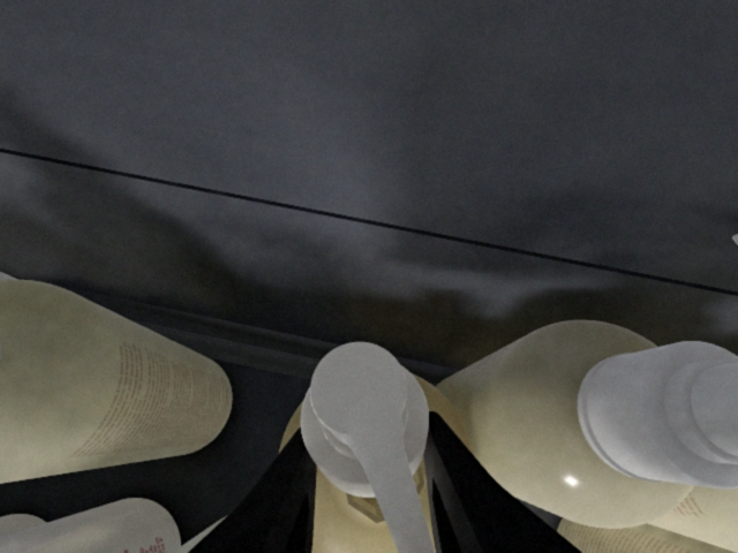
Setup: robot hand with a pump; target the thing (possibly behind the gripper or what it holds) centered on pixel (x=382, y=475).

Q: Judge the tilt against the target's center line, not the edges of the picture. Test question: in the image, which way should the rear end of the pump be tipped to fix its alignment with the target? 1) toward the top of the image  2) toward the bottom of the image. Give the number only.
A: 2

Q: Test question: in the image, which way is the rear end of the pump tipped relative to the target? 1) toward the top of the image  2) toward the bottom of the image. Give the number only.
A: 1

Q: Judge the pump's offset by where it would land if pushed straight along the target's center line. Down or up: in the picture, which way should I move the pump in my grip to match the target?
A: down

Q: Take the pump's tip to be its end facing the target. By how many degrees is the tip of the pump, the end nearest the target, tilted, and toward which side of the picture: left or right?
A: 5° to the right

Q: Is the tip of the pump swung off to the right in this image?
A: Yes.

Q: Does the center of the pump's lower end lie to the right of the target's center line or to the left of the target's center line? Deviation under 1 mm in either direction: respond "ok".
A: left

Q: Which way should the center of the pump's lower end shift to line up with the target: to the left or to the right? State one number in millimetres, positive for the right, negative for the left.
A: 4.5

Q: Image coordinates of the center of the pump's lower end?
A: x=368, y=434

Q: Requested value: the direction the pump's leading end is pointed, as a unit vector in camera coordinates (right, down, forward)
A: [0.05, 0.53, 0.85]

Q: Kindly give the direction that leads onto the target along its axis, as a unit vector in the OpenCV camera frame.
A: [-0.03, 0.33, 0.94]

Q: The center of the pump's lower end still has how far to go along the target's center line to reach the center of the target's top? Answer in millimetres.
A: Hard to tell when looking along the axis: about 9 to 23 mm. A side view would help.

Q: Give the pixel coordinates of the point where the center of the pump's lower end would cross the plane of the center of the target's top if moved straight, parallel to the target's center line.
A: x=367, y=433
